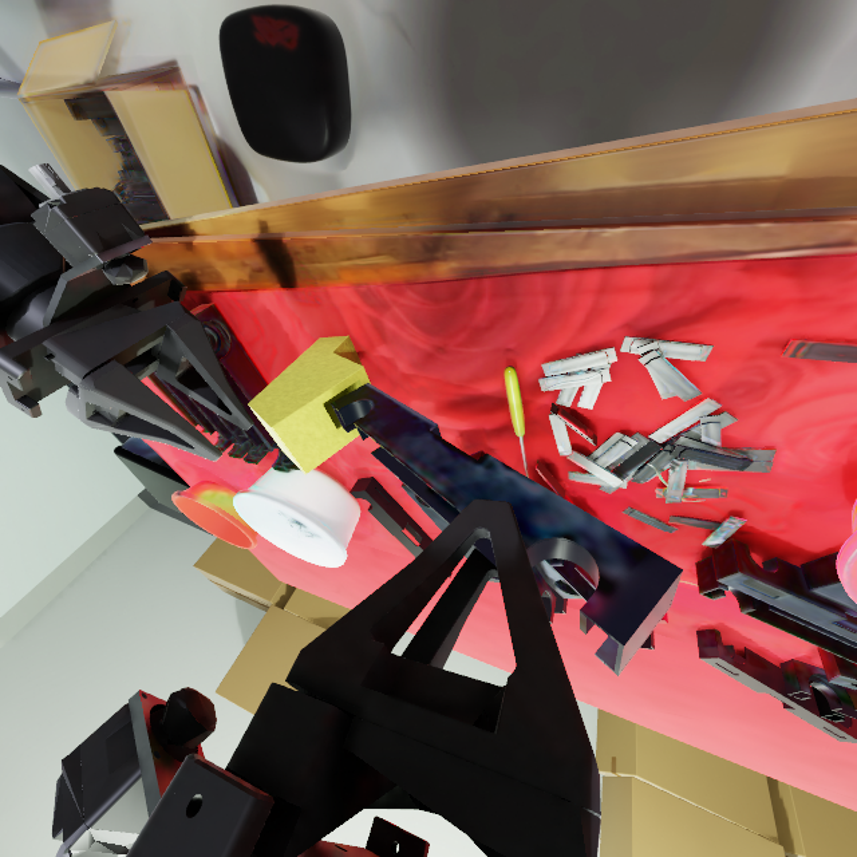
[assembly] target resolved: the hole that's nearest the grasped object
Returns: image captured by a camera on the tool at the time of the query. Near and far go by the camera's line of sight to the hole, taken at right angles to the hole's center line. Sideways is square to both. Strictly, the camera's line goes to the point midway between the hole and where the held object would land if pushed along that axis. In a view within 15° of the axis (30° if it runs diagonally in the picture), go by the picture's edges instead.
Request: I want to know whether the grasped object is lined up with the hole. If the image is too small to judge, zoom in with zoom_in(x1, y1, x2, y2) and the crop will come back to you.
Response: zoom_in(300, 300, 490, 490)
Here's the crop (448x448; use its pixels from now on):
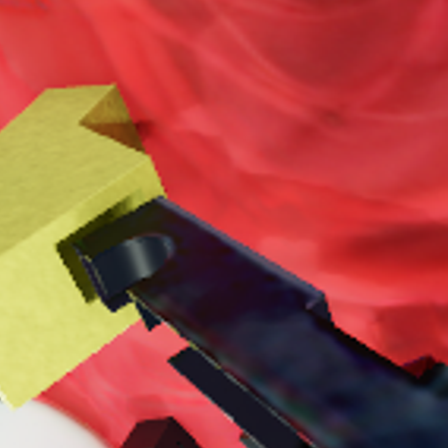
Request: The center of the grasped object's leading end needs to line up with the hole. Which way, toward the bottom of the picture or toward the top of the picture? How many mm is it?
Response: 1.9 mm down
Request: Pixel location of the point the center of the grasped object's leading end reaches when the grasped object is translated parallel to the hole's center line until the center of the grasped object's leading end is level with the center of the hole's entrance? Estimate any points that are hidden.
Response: (126,246)
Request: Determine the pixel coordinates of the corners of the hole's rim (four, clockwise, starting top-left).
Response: (53,245), (140,187), (168,248), (87,306)
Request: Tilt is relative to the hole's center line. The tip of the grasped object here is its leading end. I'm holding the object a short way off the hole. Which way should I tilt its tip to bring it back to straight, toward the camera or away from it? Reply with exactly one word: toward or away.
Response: toward
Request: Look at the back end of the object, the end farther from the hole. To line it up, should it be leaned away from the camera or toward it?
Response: Away
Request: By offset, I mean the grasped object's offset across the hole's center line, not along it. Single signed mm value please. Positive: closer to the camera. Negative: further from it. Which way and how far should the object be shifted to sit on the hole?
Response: 3.4
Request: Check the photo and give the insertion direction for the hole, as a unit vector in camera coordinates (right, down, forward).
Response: [-0.65, -0.35, 0.68]
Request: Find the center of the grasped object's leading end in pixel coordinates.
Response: (130,249)
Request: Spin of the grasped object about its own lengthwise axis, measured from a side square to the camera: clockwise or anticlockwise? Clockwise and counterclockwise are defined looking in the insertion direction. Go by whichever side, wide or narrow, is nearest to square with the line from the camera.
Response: Clockwise
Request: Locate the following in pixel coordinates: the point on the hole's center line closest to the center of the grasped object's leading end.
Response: (118,249)
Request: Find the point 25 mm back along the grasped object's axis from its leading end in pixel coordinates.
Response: (171,279)
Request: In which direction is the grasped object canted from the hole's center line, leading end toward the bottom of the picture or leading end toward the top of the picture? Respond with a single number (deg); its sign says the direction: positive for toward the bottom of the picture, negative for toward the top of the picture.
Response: -2.8
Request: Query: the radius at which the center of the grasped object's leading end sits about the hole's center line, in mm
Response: 3.9
